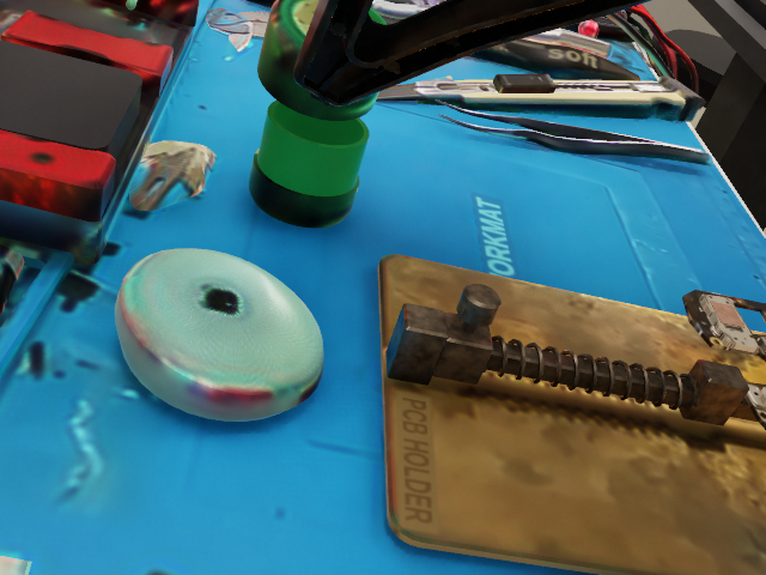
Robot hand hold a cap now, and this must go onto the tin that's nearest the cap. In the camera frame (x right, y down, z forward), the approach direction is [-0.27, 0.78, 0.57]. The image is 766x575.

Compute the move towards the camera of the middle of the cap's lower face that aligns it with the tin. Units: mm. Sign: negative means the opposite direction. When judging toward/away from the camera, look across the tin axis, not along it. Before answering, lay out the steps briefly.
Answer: Bottom at (317, 81), tin at (319, 121)
Gap along the axis ≈ 10.2 mm
Pushed straight on, it lands at (308, 118)
Its miss has a component of 0.2 px away from the camera
Scale that way ≈ 1.7 px/mm
Offset = 0.2 / 1.7 = 0.1 mm
=> 0.1
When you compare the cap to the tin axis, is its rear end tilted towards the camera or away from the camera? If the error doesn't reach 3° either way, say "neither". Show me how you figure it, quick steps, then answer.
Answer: If it were straight, the cap would be seen about 68° from end-on
It's seen about 56° from end-on
Its rear end leans 68 - 56 = 12° towards the camera, so its bottom points away from the camera
=> towards
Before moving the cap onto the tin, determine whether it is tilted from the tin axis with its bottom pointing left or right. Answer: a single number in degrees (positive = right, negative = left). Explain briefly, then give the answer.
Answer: Bottom at (317, 81)
10 mm back along its center line: (328, 46)
If it were straight, that would be at (327, 42)
The difference has a component of 1.9 px right
At about 4.27 px/mm, that's 1.9 / 4.27 = 0.4 mm
Its rear end leans asin(0.4 / 10) = 2° that way, so its bottom points left
=> -2
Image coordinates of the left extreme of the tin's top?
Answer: (267, 107)
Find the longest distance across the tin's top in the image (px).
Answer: 105 px
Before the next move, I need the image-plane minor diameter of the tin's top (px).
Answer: 45 px
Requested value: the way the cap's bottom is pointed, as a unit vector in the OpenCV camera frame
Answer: [-0.30, 0.64, 0.71]
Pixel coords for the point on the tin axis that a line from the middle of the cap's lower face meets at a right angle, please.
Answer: (328, 84)
